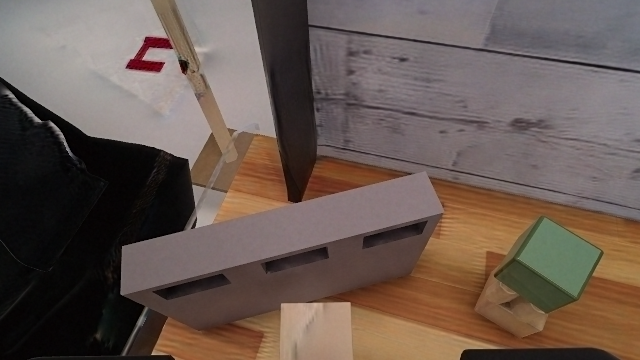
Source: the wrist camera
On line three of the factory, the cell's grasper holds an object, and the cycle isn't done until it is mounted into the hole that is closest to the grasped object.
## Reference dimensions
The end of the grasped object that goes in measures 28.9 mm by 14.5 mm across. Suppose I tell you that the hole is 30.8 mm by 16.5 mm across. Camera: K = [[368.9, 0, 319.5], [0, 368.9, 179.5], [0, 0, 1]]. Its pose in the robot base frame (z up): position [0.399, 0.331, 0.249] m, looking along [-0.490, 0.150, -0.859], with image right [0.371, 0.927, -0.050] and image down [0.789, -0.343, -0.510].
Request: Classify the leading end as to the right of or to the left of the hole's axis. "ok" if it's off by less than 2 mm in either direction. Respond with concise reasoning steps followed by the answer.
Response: Leading end at [316, 304], hole at [296, 260]
Gap along the axis ≈ 21.9 mm
Pushed straight in, it lands at [304, 257]
Its miss has a component of 9.2 px to the right
Scale that way ≈ 2.18 px/mm
Offset = 9.2 / 2.18 = 4.2 mm
=> right
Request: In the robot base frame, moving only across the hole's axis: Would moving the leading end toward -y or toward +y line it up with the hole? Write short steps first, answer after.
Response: Move to the right ≈ -4.2 mm, along [0.14, 0.99, -0.02]
Move further from the camera ≈ 2.1 mm, along [0.00, -0.02, -1.00]
y: -4.2 × 0.99 + 2.1 × -0.02 = -4.2 mm
=> -y
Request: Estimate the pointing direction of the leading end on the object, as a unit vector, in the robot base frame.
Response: [-0.93, 0.36, 0.07]
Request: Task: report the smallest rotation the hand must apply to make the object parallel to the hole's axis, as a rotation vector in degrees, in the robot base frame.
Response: [-1, -4, 13]
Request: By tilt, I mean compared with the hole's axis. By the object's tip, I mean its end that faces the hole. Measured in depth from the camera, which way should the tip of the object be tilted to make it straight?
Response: Away from the camera
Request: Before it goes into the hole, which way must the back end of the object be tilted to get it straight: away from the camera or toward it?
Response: The back end must be tilted 4° toward the camera.
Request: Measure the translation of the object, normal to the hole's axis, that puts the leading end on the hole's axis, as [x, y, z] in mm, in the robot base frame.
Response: [-0.6, -4.2, -2.0]
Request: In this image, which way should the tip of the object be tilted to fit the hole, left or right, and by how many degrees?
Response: Left, 13 degrees
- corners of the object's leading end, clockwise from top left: [280, 302], [350, 301], [348, 306], [284, 307]
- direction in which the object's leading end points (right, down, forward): [-0.01, -0.89, 0.45]
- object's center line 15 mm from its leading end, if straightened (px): [324, 341]
